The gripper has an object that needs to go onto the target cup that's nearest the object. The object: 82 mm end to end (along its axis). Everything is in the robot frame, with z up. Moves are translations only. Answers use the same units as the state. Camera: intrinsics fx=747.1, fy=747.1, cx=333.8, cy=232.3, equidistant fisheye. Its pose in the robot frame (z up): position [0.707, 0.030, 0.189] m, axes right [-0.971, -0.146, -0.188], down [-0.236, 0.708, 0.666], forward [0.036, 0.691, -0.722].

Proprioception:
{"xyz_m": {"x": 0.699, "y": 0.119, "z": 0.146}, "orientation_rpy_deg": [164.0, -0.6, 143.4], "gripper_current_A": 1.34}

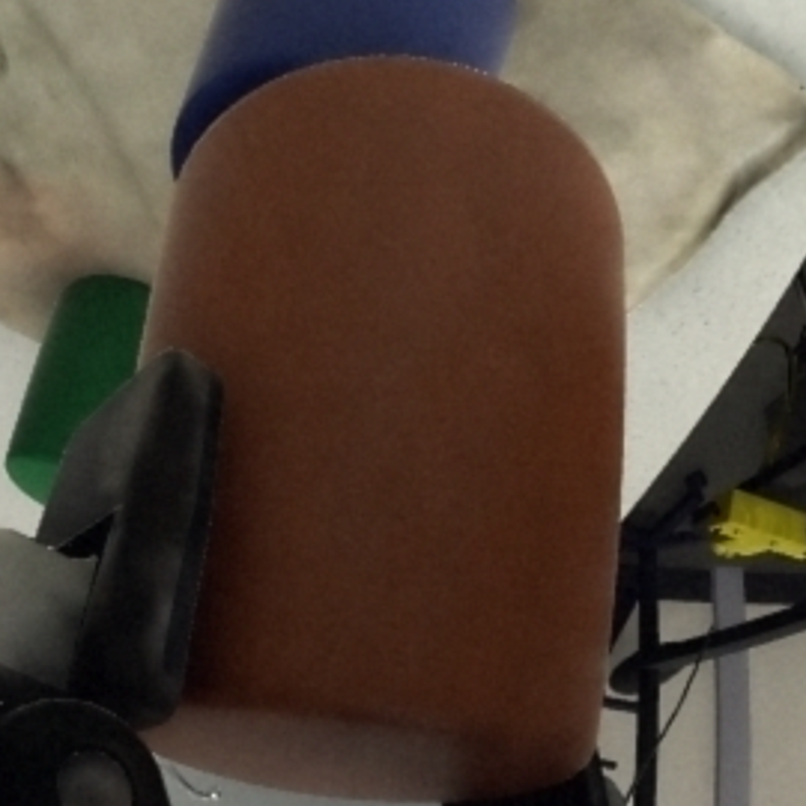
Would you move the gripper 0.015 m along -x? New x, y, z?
{"x": 0.684, "y": 0.119, "z": 0.146}
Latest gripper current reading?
1.34 A
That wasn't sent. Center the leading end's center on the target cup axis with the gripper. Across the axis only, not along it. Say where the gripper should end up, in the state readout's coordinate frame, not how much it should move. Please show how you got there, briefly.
Now at {"x": 0.699, "y": 0.119, "z": 0.146}
Move by {"x": 0.018, "y": -0.001, "z": 0.000}
x: 0.699 + 0.018 = 0.717
y: 0.119 - 0.001 = 0.118
z: 0.146 + 0.000 = 0.146
=> {"x": 0.717, "y": 0.118, "z": 0.146}
